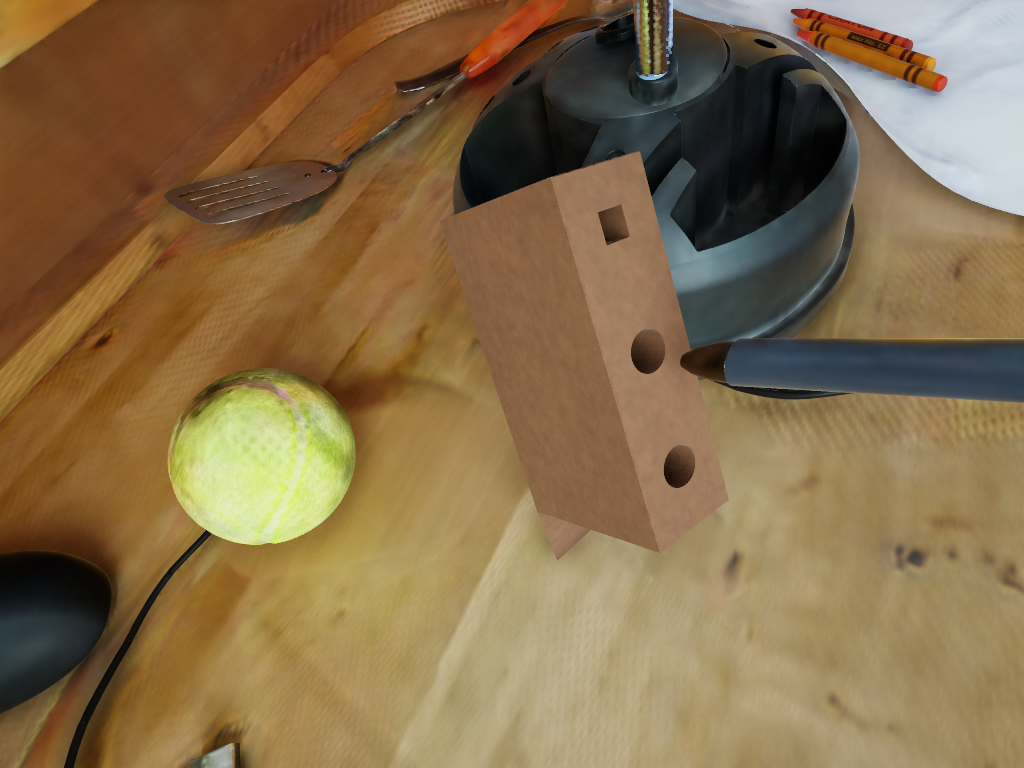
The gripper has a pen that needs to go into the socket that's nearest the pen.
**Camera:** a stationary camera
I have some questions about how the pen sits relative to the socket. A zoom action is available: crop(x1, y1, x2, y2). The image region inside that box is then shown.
crop(540, 210, 830, 500)
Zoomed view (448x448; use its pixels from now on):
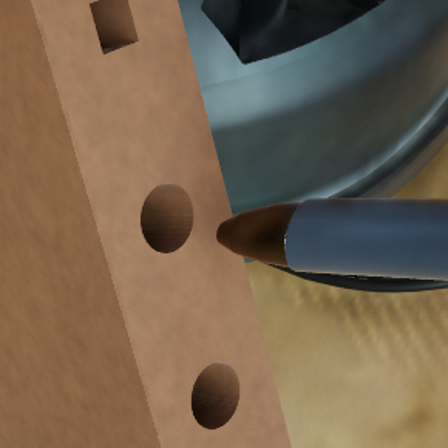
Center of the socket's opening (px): (167, 218)
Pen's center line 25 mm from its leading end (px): (402, 238)
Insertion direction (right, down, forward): [-0.55, -0.03, 0.83]
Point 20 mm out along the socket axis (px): (281, 216)
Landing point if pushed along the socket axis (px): (173, 233)
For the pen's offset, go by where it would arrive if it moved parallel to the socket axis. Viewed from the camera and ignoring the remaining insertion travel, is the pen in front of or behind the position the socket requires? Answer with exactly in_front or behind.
behind
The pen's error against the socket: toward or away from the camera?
Away
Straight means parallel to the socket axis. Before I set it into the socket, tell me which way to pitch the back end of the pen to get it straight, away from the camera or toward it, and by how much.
Toward the camera by 9°
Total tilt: 9°
